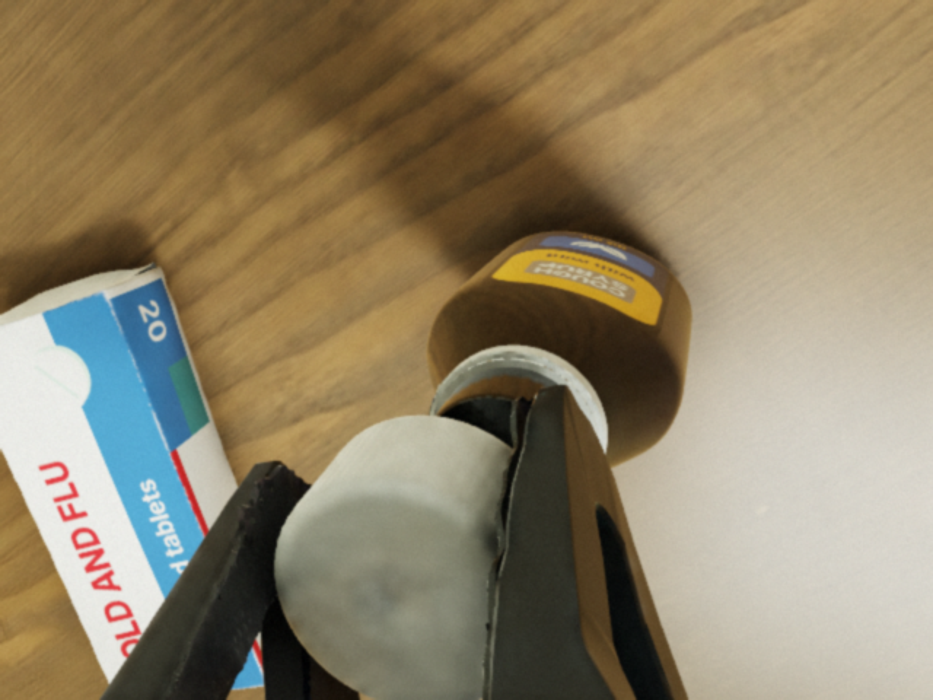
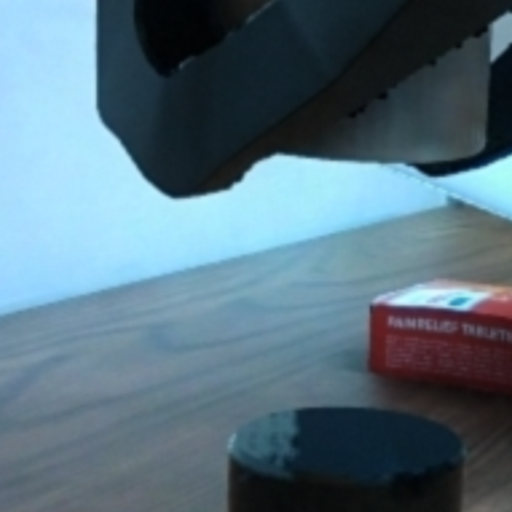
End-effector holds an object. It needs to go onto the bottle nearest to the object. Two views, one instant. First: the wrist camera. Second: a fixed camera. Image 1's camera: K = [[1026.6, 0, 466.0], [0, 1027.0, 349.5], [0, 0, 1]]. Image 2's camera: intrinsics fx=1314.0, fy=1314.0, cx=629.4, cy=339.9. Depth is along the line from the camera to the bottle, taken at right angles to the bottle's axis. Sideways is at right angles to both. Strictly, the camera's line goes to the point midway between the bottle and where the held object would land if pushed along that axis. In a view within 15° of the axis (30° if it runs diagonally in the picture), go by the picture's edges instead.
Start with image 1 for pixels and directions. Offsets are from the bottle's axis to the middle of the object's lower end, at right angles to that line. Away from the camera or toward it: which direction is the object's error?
Toward the camera.
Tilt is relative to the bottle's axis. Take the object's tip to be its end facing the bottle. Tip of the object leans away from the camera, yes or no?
No
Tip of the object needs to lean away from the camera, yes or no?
Yes
